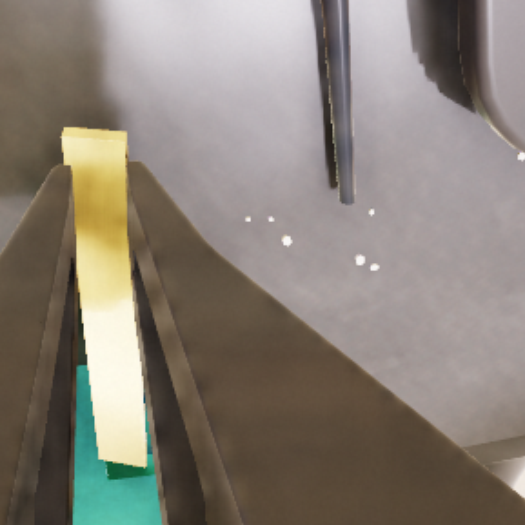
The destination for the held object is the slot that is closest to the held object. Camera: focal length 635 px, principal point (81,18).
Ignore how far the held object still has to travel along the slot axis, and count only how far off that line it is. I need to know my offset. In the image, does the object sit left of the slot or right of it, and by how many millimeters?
Left of it, 2.0 mm

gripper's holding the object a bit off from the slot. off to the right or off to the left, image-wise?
to the left

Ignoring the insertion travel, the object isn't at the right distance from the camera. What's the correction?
Move it farther from the camera.

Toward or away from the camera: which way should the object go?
Away from the camera

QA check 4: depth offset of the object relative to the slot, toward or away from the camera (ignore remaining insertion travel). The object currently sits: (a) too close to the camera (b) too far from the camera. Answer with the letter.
a

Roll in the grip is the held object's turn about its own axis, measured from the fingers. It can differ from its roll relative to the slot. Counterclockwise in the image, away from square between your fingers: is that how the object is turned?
No

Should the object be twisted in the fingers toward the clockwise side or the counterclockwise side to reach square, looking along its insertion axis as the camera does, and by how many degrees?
the counterclockwise side, 11 degrees

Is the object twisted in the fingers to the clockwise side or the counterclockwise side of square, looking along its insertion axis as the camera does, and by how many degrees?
the clockwise side, 11 degrees

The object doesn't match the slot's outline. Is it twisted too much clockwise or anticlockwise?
clockwise
